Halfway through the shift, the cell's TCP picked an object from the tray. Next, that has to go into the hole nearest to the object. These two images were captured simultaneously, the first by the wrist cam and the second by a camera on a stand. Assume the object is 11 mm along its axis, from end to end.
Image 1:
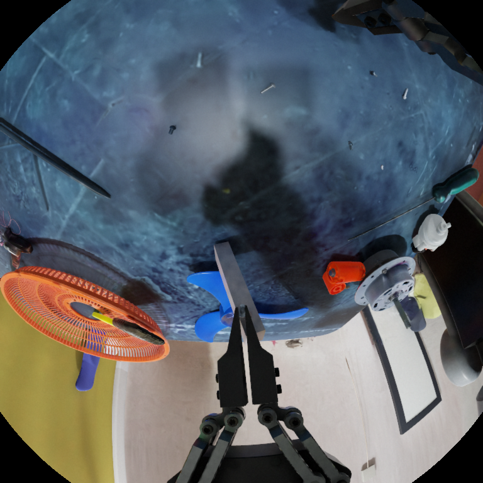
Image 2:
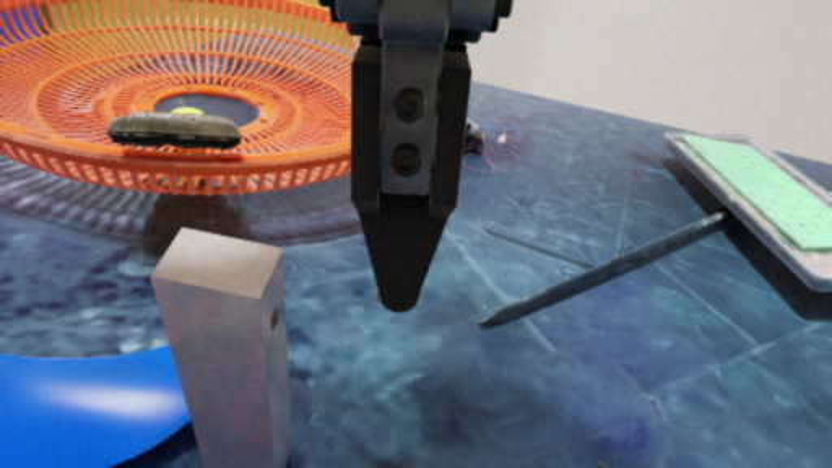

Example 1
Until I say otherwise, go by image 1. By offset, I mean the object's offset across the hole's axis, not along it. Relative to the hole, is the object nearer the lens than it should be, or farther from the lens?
Nearer
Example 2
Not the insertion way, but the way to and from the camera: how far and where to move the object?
10.0 mm farther from the camera
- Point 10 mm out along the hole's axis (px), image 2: [316, 324]
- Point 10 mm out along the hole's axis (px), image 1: [248, 309]
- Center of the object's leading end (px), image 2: [375, 290]
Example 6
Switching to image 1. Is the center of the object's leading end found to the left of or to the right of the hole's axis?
Left
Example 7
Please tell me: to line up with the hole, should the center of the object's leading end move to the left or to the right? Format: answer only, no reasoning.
Right
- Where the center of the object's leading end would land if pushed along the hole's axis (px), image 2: [284, 271]
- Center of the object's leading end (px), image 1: [242, 314]
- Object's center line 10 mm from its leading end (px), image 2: [416, 300]
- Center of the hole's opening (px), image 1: [247, 314]
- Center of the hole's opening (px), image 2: [275, 316]
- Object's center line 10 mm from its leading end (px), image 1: [242, 306]
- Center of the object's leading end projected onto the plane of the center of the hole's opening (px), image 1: [241, 326]
